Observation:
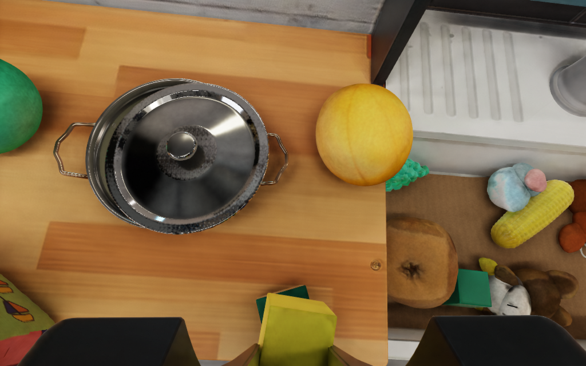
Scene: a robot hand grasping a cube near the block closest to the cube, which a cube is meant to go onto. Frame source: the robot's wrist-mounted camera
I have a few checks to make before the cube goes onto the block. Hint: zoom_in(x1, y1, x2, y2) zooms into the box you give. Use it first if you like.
zoom_in(220, 236, 350, 366)
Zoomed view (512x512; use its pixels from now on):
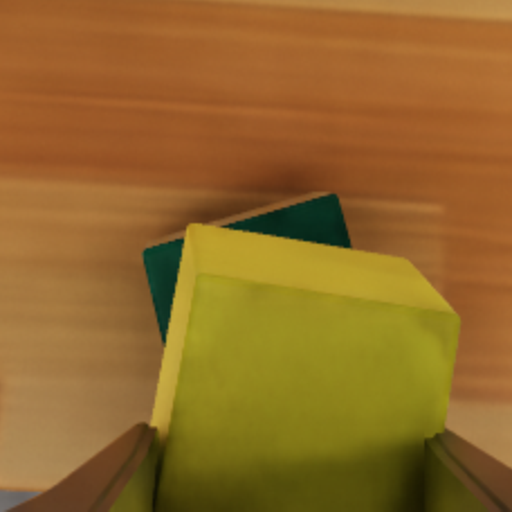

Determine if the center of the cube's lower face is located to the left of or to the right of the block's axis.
right

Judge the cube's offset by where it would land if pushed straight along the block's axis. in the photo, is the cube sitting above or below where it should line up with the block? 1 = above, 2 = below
2

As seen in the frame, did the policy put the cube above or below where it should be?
Below

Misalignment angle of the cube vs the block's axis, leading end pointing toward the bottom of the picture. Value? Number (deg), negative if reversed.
-9

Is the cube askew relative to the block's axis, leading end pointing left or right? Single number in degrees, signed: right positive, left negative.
-2

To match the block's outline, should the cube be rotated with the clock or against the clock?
against

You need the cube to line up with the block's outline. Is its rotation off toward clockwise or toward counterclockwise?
It's off toward clockwise.
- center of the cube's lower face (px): [279, 357]
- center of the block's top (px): [267, 326]
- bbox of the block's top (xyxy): [140, 191, 396, 470]
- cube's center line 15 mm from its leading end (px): [292, 396]
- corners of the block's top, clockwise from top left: [140, 247], [339, 191], [396, 406], [189, 470]
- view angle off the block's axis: 7°
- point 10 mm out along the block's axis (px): [271, 334]
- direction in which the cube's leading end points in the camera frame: [-0.11, 0.13, 0.99]

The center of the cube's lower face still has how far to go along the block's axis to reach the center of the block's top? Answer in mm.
Hard to tell when looking along the axis: about 12 to 32 mm. A side view would help.
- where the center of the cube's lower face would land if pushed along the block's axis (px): [272, 343]
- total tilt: 9°
